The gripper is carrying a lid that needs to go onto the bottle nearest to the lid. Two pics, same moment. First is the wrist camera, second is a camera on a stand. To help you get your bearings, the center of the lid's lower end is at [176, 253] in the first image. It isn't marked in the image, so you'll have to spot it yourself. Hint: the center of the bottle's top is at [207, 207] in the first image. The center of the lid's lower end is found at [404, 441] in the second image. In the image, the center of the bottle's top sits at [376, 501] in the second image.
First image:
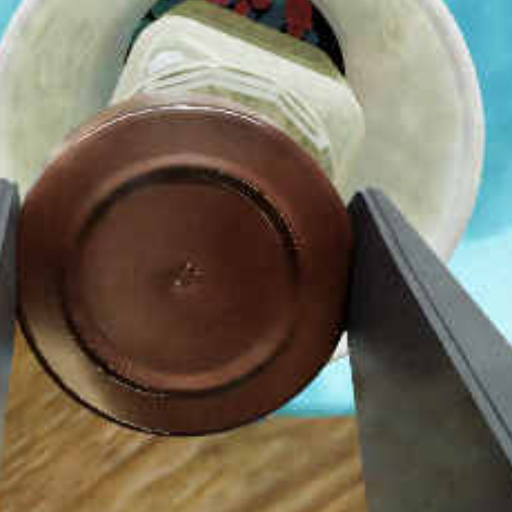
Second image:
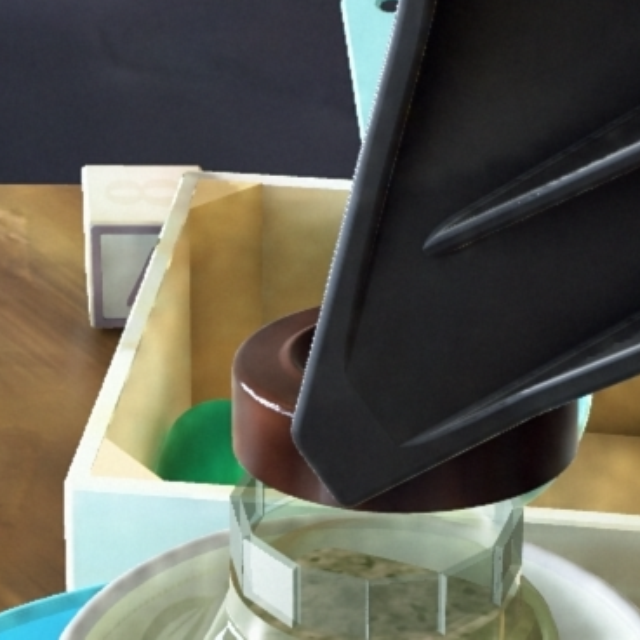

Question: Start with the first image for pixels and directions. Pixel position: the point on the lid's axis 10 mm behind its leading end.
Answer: [181, 275]

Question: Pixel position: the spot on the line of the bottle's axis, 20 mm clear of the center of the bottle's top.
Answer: [200, 246]

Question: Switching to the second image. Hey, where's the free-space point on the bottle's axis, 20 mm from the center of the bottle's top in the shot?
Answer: [378, 371]

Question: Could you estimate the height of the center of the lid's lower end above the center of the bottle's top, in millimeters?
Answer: 11.7

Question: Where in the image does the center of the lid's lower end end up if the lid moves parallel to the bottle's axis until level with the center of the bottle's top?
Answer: [403, 517]

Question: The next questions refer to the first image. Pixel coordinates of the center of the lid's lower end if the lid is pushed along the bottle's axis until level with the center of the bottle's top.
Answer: [182, 230]

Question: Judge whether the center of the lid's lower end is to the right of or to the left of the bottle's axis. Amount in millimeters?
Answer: 2.9 mm left

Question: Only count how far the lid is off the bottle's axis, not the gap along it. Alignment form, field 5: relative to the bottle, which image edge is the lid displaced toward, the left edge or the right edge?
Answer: Left edge

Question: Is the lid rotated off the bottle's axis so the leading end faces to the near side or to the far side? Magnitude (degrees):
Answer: 3.1° to the far side

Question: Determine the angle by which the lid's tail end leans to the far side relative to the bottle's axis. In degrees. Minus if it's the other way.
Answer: -3.1

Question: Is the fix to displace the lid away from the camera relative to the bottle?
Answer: No

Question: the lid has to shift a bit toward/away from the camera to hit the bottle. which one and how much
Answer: toward, 4.3 mm

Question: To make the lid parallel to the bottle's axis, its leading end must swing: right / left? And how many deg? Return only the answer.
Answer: 7.6° right

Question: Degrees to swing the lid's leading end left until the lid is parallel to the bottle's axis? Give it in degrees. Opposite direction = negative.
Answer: -7.6

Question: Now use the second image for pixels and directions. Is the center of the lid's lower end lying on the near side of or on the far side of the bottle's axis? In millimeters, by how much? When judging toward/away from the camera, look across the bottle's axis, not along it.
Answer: 3.7 mm to the near side
